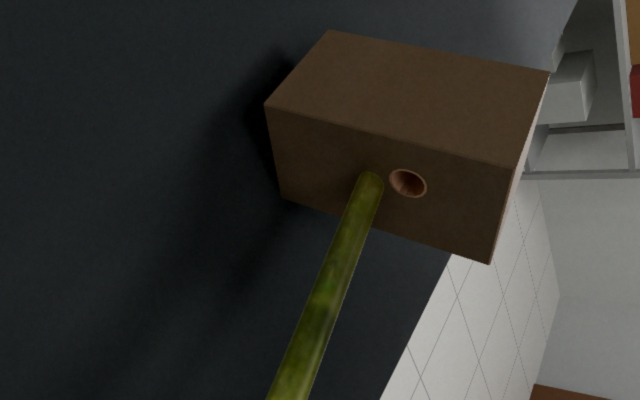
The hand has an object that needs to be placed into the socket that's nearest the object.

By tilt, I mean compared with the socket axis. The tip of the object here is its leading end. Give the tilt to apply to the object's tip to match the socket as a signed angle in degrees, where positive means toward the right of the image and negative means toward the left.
+4.9°
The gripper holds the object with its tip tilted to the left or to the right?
The tip is tilted to the left.
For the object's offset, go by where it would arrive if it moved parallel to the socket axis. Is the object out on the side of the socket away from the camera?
Yes
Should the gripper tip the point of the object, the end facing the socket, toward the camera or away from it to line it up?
Toward the camera
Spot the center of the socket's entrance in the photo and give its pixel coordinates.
(407, 183)
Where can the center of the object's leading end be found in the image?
(372, 180)
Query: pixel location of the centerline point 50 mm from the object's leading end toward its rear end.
(299, 345)
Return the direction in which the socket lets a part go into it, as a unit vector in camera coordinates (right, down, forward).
[0.45, -0.68, 0.58]
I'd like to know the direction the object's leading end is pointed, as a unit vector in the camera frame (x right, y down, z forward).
[0.36, -0.69, 0.63]
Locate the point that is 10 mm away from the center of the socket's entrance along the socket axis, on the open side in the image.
(393, 211)
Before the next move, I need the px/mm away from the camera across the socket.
2.6
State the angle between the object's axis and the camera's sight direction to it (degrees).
46.8°
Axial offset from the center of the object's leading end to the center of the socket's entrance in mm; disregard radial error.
0.5 mm
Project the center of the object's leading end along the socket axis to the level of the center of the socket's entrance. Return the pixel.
(373, 179)
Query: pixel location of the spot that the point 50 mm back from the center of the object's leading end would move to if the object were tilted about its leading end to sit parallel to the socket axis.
(278, 340)
